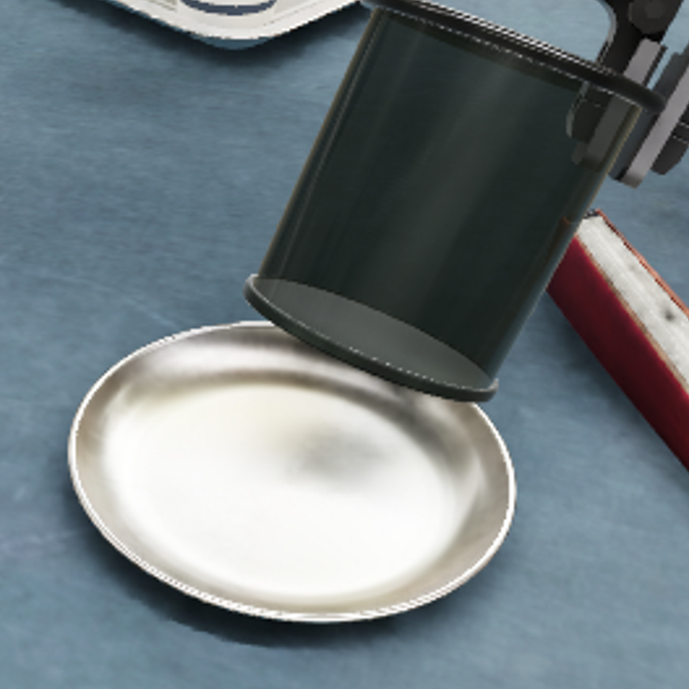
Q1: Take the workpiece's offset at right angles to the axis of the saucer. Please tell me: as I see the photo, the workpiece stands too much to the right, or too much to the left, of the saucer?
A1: Too much to the right
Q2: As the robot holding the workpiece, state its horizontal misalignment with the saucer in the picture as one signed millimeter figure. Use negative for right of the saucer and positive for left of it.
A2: -17.6 mm
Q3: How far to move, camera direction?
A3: 25.7 mm toward the camera.
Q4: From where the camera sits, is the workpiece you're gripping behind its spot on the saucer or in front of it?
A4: Behind
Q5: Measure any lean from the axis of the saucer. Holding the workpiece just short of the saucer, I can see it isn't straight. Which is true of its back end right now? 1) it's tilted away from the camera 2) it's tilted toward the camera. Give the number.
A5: 1
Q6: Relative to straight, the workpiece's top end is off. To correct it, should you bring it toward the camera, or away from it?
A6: toward
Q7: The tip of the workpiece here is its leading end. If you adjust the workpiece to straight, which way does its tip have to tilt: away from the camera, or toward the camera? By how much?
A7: Away from the camera, 23 degrees
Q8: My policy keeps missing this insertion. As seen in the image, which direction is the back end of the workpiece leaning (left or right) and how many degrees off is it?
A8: Right, 14 degrees
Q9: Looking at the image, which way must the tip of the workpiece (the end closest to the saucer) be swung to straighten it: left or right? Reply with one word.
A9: right
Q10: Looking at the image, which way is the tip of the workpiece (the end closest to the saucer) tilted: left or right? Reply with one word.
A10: left
